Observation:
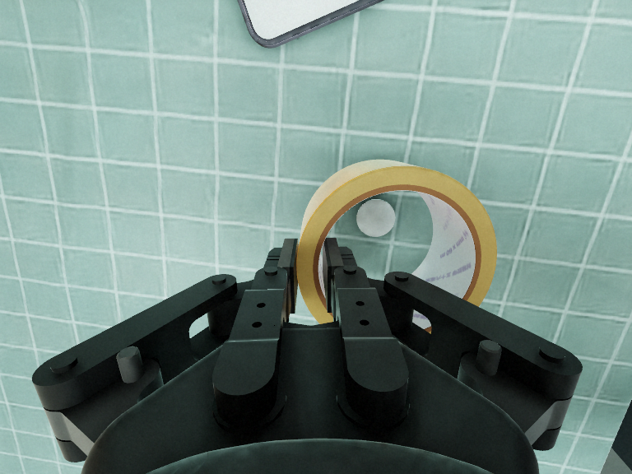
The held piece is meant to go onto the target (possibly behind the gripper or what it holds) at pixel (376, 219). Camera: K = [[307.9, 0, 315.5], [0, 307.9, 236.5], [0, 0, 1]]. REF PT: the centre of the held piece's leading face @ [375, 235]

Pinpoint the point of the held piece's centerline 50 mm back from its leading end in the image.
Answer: [394, 265]

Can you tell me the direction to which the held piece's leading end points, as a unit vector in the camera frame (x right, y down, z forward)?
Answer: [0.00, -0.29, 0.96]

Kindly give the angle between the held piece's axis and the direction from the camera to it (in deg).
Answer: 20.0°

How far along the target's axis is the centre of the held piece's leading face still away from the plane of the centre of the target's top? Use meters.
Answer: Hard to tell when looking along the axis: about 0.022 to 0.046 m. A side view would help.

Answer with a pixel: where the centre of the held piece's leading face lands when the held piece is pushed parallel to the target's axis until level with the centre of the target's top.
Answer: [371, 222]

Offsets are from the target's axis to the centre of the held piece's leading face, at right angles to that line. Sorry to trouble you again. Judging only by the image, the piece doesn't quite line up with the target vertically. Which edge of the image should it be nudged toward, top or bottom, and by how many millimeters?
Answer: Top, 3 mm

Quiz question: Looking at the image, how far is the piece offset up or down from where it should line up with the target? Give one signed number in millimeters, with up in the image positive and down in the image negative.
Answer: -3 mm

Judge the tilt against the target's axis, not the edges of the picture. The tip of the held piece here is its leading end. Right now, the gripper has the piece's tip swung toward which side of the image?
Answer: Left

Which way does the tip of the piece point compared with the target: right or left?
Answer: Left

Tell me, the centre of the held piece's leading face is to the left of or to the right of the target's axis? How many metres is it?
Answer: left, 0.004 m

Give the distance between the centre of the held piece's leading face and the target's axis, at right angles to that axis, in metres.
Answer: 0.004 m
